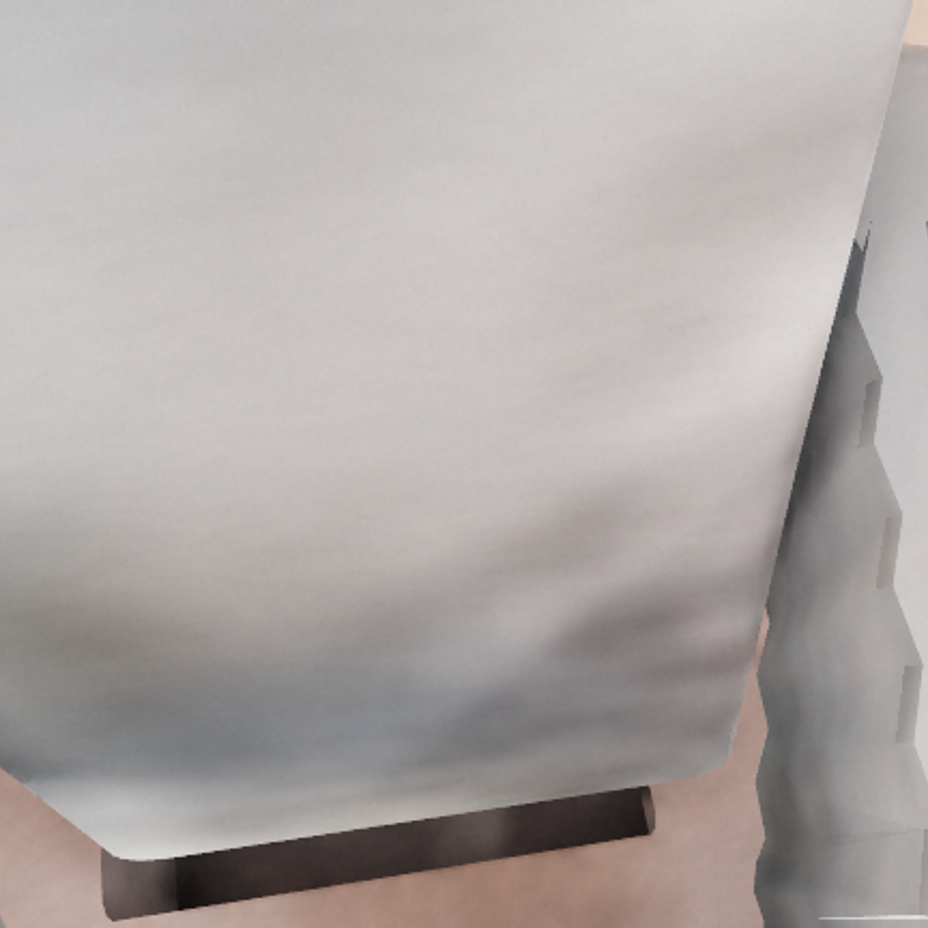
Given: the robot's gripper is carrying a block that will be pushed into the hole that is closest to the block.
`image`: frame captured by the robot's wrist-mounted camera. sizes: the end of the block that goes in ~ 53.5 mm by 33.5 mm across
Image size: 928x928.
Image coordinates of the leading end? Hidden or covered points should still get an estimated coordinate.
(392, 642)
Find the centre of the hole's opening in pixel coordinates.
(353, 714)
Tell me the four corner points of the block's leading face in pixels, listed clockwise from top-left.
(107, 524), (638, 429), (720, 777), (132, 866)
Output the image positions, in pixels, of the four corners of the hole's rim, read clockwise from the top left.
(92, 614), (589, 518), (660, 833), (102, 923)
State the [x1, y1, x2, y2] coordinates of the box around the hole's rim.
[92, 518, 660, 923]
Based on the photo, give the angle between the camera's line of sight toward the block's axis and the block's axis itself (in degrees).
19.8°
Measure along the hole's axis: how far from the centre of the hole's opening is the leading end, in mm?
17.5 mm
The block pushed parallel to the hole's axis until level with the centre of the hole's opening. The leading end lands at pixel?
(421, 717)
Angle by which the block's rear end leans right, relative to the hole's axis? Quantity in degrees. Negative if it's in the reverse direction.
0.2
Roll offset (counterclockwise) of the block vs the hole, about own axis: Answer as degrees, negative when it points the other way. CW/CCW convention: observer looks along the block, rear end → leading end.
-0.3
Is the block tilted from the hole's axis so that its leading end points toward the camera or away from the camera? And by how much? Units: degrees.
Away, 7.3°
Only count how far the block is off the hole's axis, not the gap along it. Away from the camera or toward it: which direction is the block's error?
Toward the camera.
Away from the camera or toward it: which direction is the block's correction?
Away from the camera.
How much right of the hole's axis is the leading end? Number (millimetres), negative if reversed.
6.1
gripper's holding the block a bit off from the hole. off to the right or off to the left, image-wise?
to the right
